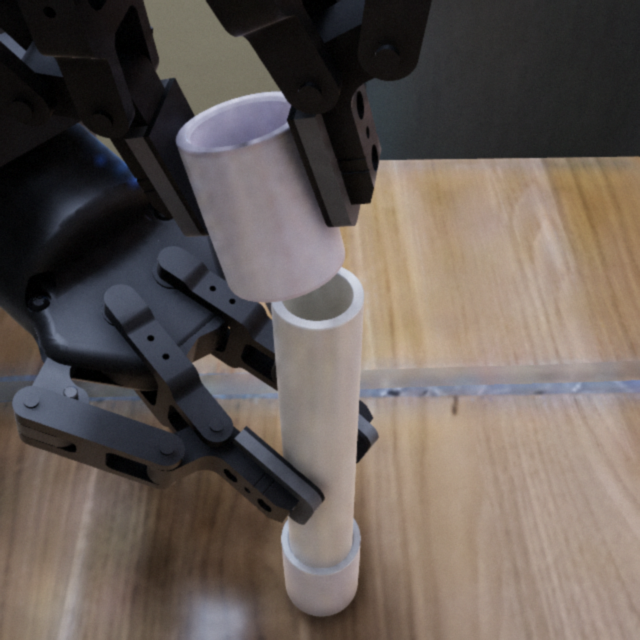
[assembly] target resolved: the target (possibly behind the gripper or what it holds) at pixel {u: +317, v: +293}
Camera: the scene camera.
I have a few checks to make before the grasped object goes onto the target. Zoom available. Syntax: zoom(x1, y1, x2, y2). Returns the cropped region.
zoom(100, 90, 440, 430)
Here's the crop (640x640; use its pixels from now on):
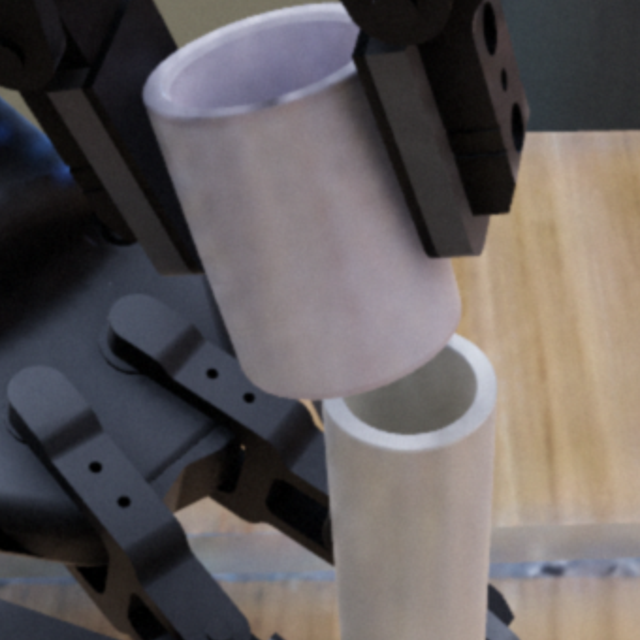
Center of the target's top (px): (409, 383)
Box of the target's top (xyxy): [321, 323, 497, 448]
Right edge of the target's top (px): (498, 380)
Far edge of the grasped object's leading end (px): (355, 273)
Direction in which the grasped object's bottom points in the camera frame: [0.23, 0.78, 0.58]
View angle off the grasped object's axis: 58.8 degrees
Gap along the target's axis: 9.1 mm
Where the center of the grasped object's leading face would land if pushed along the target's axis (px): (352, 375)
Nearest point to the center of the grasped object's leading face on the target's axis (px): (409, 339)
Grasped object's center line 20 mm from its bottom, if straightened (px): (345, 225)

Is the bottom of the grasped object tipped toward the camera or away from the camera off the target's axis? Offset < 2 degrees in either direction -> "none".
Toward

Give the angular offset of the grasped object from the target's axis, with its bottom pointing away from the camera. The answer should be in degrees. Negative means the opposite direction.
-10.6

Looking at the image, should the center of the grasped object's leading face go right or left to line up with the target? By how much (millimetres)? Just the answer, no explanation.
Right, 8.6 mm

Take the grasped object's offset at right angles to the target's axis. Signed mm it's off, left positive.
8.6 mm

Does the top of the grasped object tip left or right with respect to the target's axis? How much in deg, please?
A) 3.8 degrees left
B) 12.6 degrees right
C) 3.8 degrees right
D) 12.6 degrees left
D

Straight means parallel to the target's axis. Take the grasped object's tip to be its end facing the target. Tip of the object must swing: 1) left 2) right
1

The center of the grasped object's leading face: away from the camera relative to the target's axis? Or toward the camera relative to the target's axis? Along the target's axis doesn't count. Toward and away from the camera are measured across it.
Away

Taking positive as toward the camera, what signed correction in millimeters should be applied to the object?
+2.0 mm
